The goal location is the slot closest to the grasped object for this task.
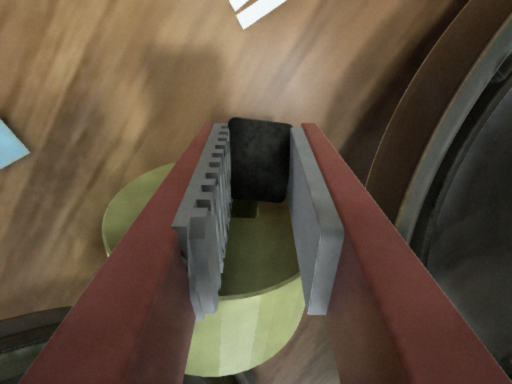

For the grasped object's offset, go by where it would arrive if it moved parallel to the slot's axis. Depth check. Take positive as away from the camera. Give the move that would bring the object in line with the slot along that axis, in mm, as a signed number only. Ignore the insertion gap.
+3

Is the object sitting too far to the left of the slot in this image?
No

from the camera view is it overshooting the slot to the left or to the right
to the right

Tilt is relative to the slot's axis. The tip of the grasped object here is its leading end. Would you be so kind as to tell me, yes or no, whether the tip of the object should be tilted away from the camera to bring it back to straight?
Yes
